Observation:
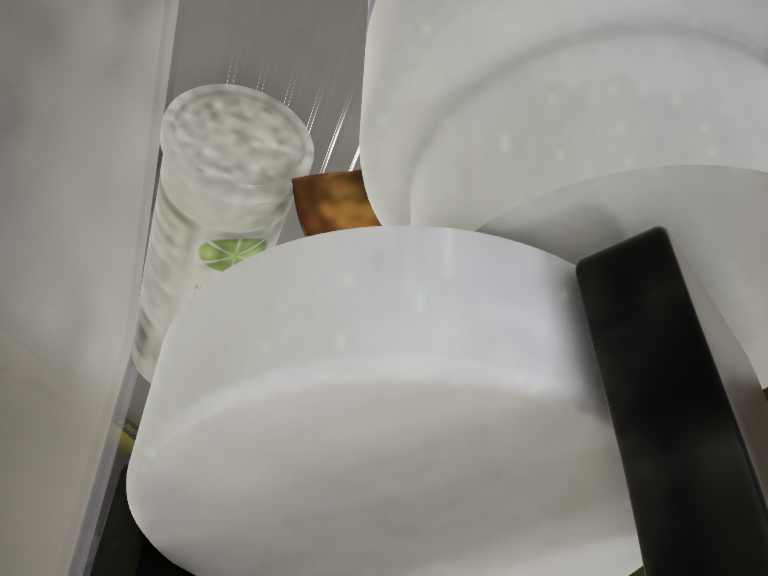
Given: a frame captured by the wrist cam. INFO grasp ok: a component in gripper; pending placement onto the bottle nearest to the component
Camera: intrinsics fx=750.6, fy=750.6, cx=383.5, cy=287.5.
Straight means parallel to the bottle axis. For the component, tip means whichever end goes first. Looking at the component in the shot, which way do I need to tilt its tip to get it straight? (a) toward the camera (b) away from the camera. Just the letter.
a
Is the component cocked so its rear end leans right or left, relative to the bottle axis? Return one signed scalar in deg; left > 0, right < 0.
0
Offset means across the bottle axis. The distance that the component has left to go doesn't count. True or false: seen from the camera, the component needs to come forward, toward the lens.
True
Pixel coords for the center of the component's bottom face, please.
(404, 400)
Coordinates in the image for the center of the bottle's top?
(628, 328)
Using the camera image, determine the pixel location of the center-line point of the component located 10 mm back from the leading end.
(403, 494)
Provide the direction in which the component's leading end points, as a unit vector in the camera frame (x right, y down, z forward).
[0.02, -0.73, 0.68]
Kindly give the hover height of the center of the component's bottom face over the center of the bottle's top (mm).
4 mm
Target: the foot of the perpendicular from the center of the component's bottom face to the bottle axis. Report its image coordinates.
(636, 366)
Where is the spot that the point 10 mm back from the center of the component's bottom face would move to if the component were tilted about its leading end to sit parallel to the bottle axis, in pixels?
(404, 498)
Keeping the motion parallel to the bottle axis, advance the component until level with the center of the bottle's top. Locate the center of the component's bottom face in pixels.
(404, 364)
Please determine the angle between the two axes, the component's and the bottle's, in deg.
4 deg
